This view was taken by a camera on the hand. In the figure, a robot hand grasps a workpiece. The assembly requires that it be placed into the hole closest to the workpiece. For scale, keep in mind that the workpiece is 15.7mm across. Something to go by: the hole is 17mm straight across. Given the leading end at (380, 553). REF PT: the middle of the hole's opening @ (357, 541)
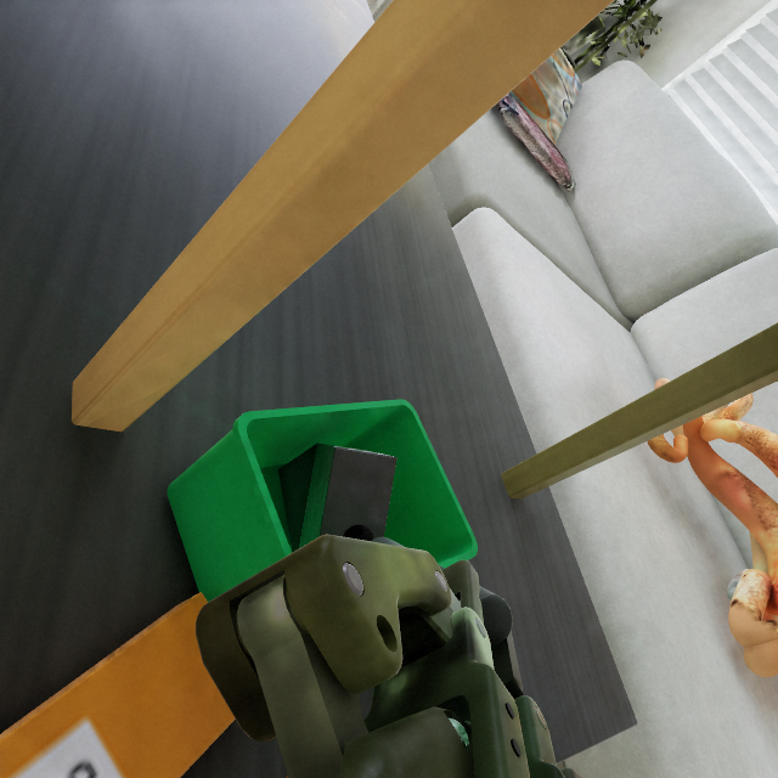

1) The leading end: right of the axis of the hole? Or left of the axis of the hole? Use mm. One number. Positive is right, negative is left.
3.7

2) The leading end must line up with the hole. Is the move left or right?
left

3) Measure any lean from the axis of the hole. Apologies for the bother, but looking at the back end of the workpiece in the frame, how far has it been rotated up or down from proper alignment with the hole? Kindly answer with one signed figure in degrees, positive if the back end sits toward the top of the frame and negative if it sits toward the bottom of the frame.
+2°

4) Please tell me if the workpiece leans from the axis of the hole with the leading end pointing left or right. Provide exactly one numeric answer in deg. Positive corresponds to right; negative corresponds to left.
-1

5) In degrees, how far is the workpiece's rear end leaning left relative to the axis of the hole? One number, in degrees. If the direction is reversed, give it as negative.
-1

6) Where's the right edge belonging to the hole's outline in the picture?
(374, 540)

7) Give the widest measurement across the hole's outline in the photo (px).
35 px

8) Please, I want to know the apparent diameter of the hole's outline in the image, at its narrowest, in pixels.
32 px

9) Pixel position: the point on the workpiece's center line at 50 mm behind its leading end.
(420, 578)

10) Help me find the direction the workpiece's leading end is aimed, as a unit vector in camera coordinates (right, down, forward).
[-0.32, 0.08, 0.94]

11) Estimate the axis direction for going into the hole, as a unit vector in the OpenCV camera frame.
[-0.30, 0.05, 0.95]

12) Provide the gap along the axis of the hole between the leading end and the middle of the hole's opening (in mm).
26.5 mm

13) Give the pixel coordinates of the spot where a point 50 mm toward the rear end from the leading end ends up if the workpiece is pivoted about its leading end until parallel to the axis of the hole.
(417, 583)

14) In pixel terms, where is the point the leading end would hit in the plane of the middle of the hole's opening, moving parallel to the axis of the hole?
(365, 541)

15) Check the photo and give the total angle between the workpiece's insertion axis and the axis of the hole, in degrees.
2°
